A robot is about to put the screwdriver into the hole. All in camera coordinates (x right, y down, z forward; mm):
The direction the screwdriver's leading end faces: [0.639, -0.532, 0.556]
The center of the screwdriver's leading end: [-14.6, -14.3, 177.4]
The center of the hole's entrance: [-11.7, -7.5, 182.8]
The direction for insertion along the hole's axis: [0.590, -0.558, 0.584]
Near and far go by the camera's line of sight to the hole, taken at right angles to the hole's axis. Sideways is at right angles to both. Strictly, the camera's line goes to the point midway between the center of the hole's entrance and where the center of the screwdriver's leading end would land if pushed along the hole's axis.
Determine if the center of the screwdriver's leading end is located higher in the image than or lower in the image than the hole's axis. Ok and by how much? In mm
higher, 7.5 mm

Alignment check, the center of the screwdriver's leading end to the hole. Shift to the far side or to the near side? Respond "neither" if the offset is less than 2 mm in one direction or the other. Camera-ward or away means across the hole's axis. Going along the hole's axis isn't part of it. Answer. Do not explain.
far side

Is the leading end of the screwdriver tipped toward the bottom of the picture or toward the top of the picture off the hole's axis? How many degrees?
down, 3°

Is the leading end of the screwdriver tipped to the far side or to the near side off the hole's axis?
near side
